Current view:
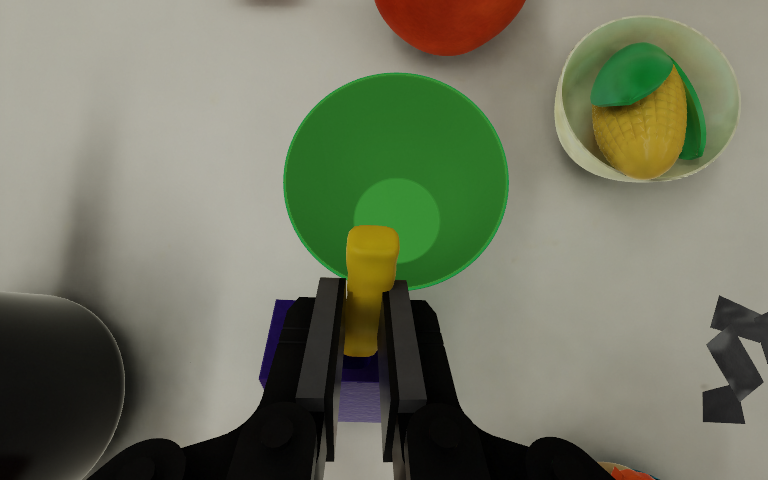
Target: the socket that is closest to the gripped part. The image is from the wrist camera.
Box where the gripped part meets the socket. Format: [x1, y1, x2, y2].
[270, 240, 430, 400]
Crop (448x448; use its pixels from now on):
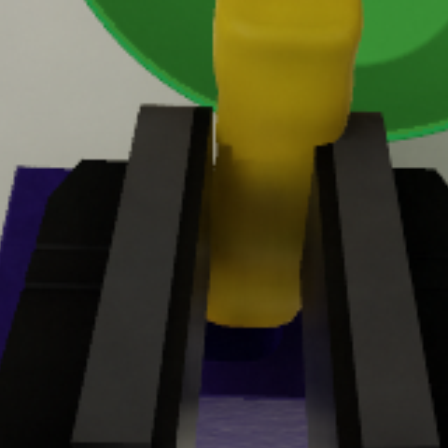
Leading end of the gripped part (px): (247, 294)
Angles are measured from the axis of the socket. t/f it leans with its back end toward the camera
false
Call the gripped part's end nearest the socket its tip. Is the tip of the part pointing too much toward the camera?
Yes
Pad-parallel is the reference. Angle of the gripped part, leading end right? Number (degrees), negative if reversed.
-3
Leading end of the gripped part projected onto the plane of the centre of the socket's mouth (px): (246, 304)
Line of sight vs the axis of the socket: 21°
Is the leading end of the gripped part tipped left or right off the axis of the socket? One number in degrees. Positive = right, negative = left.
0
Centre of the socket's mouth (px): (226, 316)
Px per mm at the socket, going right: 8.4
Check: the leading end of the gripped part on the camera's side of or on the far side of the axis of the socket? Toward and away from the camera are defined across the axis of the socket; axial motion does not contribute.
Far side
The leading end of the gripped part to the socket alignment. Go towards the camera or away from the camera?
Towards
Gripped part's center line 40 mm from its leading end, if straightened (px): (273, 111)
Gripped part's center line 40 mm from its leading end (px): (276, 83)
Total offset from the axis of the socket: 2.8 mm
